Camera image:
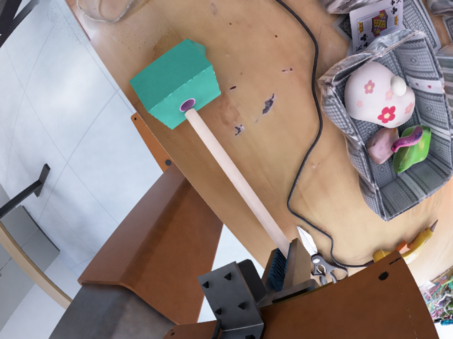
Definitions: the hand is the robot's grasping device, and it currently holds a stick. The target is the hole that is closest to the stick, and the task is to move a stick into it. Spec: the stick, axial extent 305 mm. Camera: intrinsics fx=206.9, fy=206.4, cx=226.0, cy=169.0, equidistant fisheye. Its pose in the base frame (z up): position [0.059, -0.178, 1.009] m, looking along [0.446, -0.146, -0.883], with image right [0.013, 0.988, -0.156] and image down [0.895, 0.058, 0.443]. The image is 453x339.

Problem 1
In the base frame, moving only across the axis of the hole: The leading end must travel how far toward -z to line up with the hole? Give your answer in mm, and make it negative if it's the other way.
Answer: -6.6
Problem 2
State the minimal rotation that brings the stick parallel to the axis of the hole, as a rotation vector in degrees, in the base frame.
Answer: [-1, 1, 0]
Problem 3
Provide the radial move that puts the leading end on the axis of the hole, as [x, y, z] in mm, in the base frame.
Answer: [-5.7, 2.2, 6.6]
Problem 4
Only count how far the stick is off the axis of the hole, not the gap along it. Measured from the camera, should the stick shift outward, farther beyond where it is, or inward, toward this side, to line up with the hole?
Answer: Inward
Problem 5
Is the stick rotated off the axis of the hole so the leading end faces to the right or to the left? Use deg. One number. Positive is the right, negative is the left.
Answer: 0.4
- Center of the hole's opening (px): [187, 105]
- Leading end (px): [189, 112]
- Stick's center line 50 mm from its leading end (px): [220, 154]
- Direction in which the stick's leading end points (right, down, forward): [-0.57, -0.81, 0.14]
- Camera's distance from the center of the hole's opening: 18.9 cm
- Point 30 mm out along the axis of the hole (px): [206, 130]
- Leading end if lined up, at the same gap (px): [189, 107]
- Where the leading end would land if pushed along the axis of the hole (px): [188, 110]
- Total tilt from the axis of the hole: 1.1 degrees
